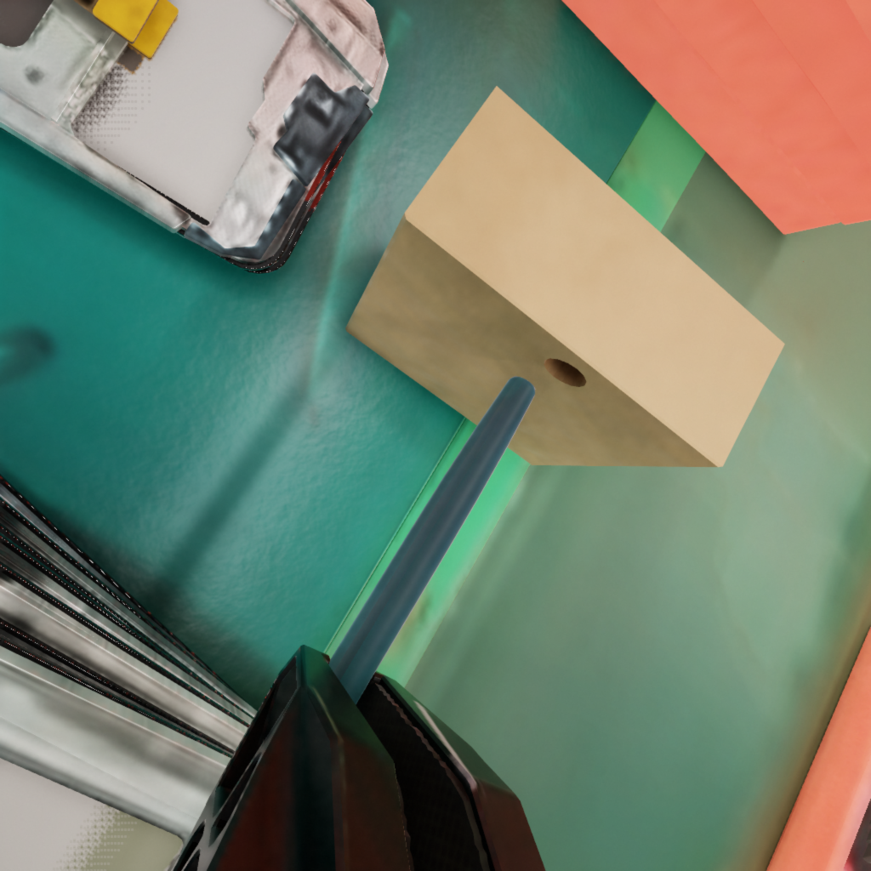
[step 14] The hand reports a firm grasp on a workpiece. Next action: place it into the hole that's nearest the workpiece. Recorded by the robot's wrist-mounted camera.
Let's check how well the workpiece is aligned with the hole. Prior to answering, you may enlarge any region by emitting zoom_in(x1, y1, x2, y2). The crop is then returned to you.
zoom_in(370, 230, 650, 510)
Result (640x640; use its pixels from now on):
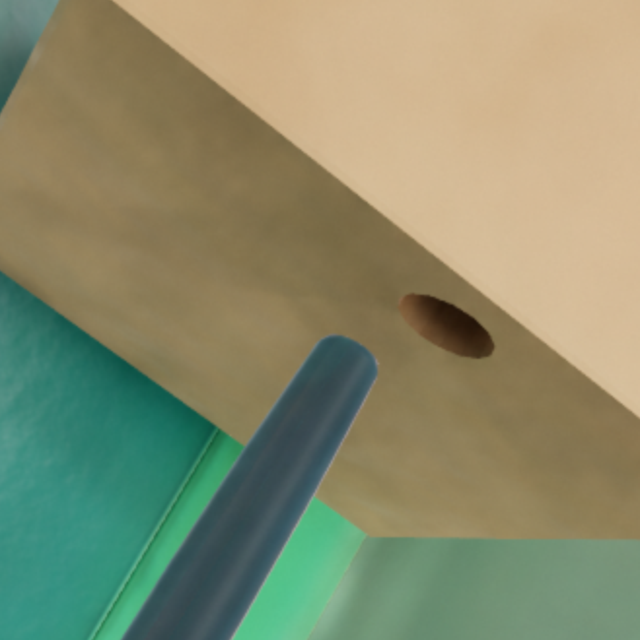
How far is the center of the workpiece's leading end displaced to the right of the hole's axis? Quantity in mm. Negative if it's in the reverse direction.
-5.1
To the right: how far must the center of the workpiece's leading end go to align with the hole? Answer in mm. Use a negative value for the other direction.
5.1
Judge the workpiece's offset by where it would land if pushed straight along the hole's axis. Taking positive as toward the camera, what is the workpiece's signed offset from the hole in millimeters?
+4.5 mm
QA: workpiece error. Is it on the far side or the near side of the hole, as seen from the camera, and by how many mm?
Near side, 4.5 mm
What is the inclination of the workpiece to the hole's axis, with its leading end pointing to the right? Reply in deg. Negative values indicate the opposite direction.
0
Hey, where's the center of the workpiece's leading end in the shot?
(354, 347)
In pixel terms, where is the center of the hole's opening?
(445, 326)
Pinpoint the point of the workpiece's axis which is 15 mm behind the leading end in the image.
(253, 513)
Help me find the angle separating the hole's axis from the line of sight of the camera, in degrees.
66
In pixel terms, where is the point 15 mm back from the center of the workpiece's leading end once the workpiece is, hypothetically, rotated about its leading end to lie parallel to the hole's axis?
(252, 513)
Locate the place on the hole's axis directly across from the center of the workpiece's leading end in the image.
(402, 398)
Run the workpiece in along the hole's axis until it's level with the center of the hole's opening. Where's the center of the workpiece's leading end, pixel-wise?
(400, 273)
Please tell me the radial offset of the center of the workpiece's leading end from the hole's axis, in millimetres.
6.8
